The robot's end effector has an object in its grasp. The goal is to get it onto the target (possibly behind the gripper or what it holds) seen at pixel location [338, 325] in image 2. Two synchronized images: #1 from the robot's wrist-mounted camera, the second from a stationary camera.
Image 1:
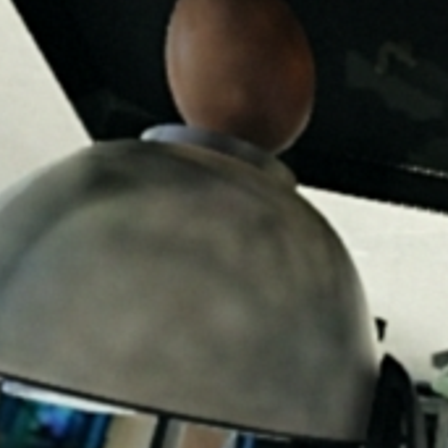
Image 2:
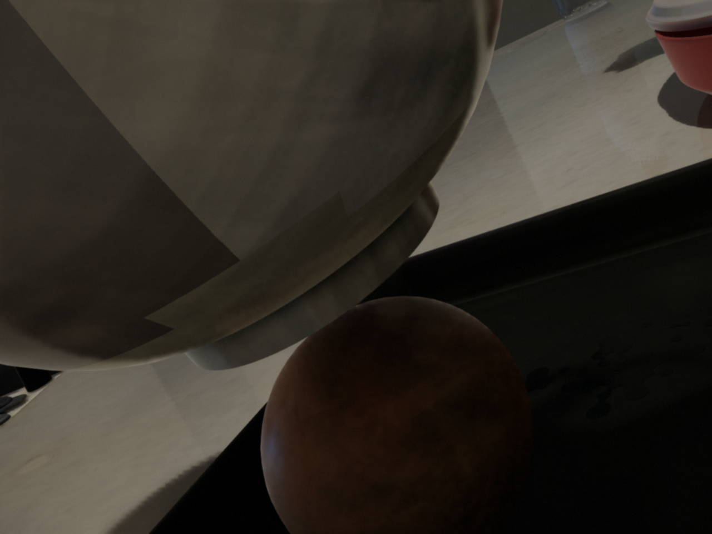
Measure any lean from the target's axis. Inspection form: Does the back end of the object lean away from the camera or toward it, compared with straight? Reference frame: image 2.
The back end leans 6° toward the camera.

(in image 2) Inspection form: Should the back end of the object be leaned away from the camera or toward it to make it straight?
The back end should be leaned 6° away from the camera.

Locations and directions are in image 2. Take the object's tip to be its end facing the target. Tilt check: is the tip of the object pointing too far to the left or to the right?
right

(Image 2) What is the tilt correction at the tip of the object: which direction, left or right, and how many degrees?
Left, 7°

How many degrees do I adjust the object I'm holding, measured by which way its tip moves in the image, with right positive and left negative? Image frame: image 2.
-7°
